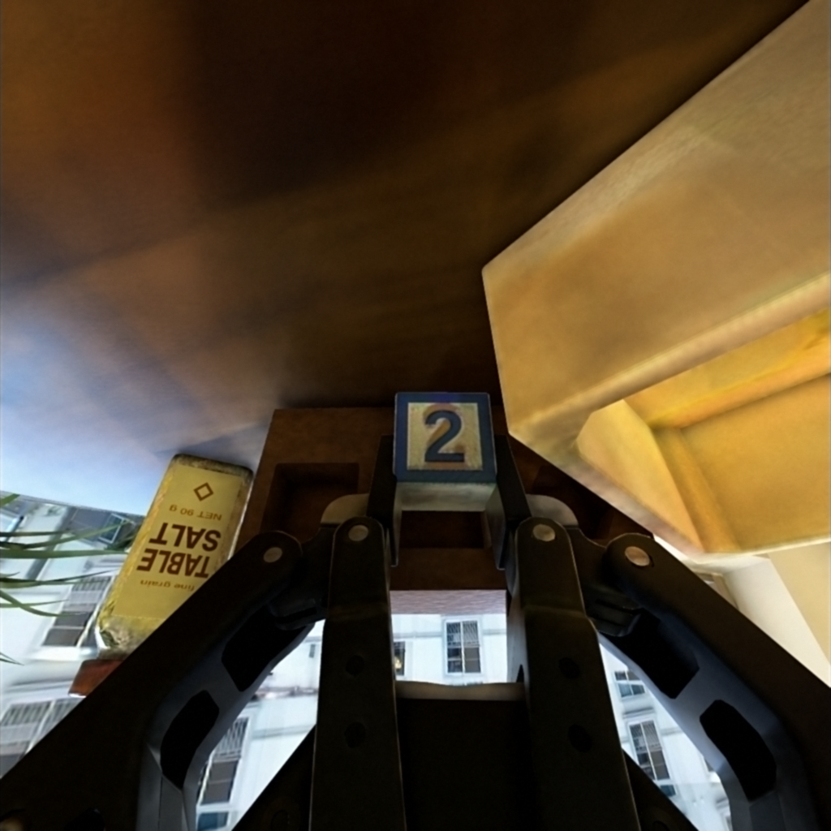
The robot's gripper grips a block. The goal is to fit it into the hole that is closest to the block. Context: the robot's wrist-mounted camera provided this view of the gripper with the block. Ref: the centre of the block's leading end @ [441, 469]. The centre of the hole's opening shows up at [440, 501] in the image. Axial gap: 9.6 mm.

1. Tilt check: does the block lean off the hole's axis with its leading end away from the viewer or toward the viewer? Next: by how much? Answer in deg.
Away, 9°
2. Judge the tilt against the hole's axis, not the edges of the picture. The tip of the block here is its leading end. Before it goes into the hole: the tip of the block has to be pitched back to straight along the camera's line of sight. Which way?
Toward the lens
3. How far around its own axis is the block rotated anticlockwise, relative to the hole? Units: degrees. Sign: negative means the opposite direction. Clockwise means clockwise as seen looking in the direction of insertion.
-1
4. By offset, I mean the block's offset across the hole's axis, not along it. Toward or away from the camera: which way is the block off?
Away from the camera
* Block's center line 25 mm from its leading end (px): [444, 441]
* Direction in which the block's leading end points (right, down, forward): [0.02, 0.47, 0.88]
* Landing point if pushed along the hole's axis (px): [440, 482]
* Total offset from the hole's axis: 8.1 mm
